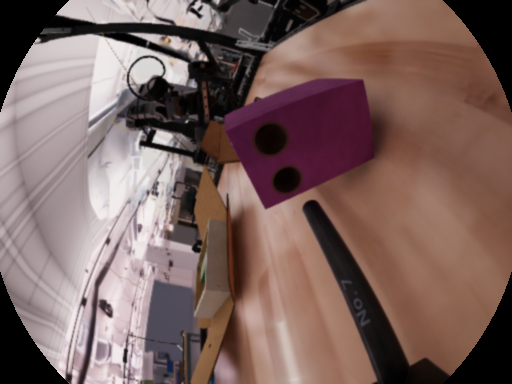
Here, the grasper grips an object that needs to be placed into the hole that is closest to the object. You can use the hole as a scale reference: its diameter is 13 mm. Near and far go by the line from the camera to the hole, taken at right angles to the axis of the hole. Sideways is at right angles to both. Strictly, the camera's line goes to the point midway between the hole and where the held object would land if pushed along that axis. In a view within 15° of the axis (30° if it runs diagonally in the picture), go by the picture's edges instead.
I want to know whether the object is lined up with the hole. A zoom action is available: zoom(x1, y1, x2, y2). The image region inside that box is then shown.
zoom(270, 150, 390, 270)
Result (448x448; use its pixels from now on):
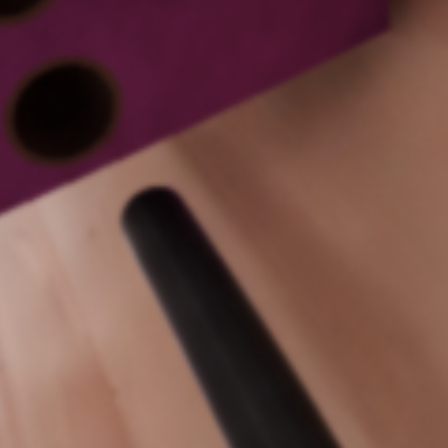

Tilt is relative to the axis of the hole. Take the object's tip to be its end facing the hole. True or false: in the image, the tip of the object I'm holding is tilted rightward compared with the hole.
True

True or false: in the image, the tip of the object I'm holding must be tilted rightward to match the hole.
False

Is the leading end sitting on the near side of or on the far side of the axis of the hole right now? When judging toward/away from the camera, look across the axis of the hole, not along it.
far side

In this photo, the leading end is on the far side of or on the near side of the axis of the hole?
far side
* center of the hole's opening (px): [64, 113]
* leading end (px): [145, 205]
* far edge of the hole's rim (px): [88, 148]
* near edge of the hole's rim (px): [38, 75]
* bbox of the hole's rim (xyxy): [12, 64, 114, 158]
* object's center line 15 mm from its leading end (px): [203, 303]
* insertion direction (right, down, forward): [-0.16, -0.52, 0.84]
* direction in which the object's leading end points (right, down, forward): [-0.13, -0.53, 0.84]
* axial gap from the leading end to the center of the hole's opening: 17.4 mm
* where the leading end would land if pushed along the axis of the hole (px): [91, 124]
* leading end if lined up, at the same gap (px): [115, 194]
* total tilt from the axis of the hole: 2 degrees
